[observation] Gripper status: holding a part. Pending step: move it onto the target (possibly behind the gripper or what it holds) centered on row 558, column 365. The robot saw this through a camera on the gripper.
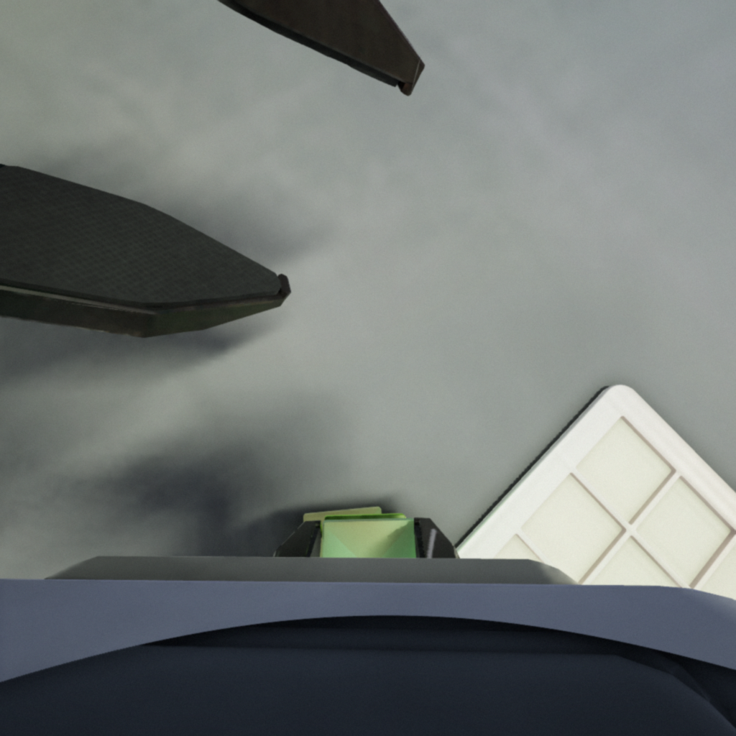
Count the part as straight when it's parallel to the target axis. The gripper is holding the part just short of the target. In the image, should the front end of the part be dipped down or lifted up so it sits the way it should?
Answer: down
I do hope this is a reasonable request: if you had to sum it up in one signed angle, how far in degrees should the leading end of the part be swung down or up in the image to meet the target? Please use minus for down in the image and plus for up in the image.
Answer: -6°
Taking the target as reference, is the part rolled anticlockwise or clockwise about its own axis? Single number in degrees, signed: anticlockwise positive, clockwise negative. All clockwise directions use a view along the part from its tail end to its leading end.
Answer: -1
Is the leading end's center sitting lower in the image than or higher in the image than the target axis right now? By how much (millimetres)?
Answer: 1 mm higher
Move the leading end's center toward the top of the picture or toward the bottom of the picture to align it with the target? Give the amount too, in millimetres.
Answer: 1 mm down
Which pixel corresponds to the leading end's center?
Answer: (368,566)
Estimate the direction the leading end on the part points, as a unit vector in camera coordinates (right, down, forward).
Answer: [-0.14, 0.09, 0.99]
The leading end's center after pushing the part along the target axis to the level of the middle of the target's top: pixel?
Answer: (363,554)
